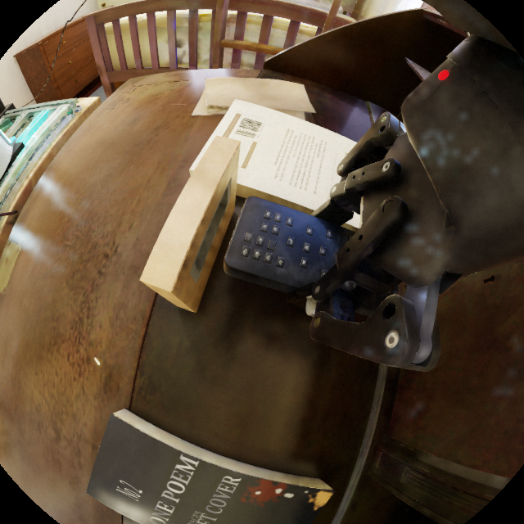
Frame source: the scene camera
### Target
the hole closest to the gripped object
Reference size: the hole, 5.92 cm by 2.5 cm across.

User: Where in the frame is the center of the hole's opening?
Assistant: (213, 229)
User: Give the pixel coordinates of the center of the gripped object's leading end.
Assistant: (234, 233)
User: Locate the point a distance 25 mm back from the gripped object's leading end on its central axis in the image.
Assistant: (267, 243)
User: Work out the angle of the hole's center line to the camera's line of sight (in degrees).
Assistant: 78
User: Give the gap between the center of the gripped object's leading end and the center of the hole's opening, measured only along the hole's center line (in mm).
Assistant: 14
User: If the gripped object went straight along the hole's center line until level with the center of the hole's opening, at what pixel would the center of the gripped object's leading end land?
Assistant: (216, 227)
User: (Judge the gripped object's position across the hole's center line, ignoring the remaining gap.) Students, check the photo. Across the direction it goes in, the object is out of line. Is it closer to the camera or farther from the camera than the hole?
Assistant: Farther
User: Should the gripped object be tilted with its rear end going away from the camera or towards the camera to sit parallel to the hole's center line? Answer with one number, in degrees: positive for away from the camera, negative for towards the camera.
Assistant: -1
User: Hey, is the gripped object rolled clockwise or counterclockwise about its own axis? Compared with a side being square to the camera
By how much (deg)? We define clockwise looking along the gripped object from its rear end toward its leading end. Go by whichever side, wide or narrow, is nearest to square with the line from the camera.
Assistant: 26° clockwise
